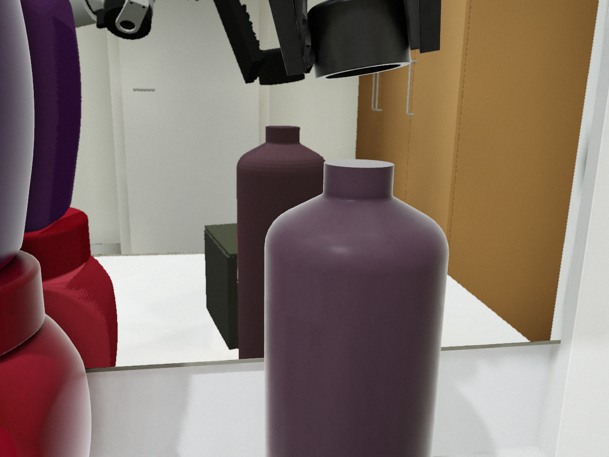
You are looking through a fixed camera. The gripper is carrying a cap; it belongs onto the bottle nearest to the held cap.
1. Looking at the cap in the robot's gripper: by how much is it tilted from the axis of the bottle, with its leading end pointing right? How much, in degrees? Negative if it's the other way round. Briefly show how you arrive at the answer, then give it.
Leading end at (362, 71)
20 mm back along its center line: (355, 12)
If it were straight, that would be at (365, 11)
The difference has a component of 10.2 px left
At about 2.89 px/mm, that's 10.2 / 2.89 = 3.5 mm
Its rear end leans asin(3.5 / 20) = 10° that way, so its leading end points right
=> 10

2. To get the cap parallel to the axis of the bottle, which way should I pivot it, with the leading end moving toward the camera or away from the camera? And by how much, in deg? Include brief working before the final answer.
If it were straight, the cap would be seen about 92° from end-on
It's seen about 94° from end-on
Its rear end leans 94 - 92 = 2° away from the camera, so its leading end points toward the camera
=> 2 deg away

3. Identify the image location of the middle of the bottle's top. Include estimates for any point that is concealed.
(358, 163)

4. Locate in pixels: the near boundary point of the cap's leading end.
(362, 67)

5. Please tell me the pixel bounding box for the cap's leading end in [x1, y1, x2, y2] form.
[315, 62, 411, 80]

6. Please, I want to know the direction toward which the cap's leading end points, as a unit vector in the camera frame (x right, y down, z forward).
[0.15, 0.97, 0.18]

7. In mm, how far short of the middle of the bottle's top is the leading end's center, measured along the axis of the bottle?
32.7 mm

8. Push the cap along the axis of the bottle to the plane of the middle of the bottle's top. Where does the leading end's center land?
(358, 163)
